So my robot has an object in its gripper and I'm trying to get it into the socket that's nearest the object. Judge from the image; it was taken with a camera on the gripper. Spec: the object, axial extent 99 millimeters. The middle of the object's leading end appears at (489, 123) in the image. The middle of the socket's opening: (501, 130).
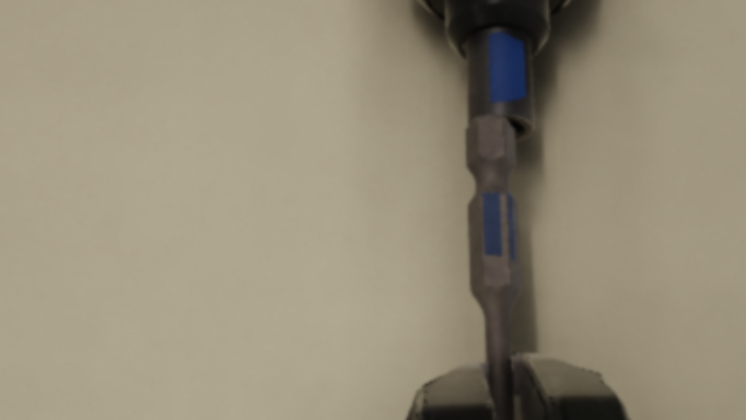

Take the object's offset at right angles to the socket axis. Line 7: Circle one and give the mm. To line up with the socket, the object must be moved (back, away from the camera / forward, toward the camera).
Back, away from the camera, 8 mm
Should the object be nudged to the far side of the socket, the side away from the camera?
Yes
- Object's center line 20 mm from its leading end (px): (494, 254)
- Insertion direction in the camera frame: [-0.03, -0.98, 0.21]
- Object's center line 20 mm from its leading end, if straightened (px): (494, 256)
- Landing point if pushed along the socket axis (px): (489, 104)
